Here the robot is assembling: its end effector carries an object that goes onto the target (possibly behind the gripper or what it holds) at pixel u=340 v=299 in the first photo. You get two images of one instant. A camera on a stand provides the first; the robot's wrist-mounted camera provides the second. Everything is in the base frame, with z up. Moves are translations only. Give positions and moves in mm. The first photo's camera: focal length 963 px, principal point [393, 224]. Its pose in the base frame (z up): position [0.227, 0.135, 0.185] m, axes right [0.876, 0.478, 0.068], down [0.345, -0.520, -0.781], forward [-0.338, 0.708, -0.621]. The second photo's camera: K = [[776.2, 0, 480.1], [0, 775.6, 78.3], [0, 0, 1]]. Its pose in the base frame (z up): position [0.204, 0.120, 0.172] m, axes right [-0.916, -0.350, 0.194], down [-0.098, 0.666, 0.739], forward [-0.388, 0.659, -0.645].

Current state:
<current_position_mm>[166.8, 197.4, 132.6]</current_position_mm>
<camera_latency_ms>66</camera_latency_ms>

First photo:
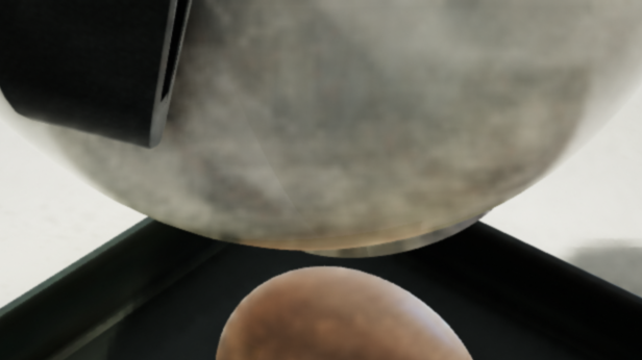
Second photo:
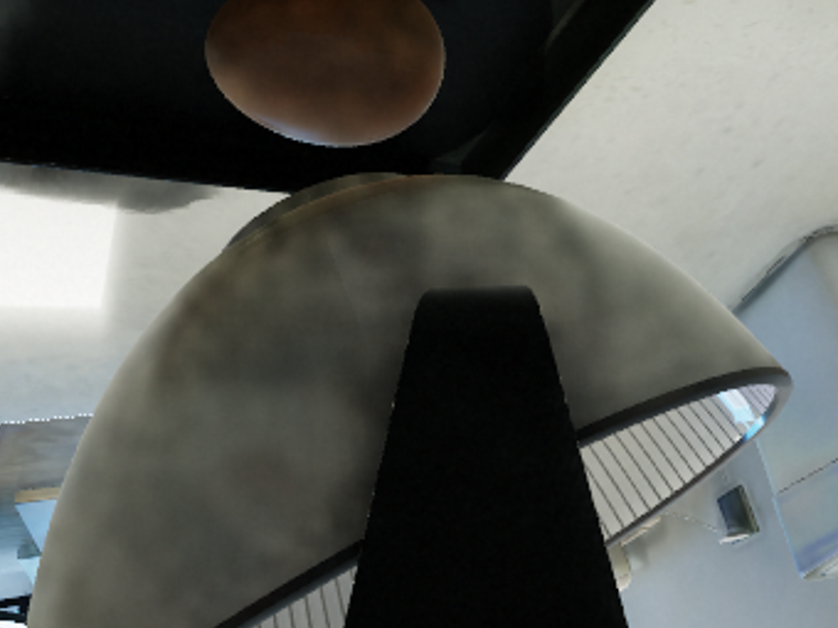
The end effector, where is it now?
[166.8, 197.4, 132.6]
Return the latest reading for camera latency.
66 ms
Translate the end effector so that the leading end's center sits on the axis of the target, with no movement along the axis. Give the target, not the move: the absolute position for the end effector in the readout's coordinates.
[160.9, 194.9, 132.6]
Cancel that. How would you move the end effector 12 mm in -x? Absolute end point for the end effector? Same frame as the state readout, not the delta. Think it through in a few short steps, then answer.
Now at [166.8, 197.4, 132.6]
Move by [-12.0, 0.0, 0.0]
x: 166.8 - 12.0 = 154.8
y: 197.4 + 0.0 = 197.4
z: 132.6 + 0.0 = 132.6
Answer: [154.8, 197.4, 132.6]
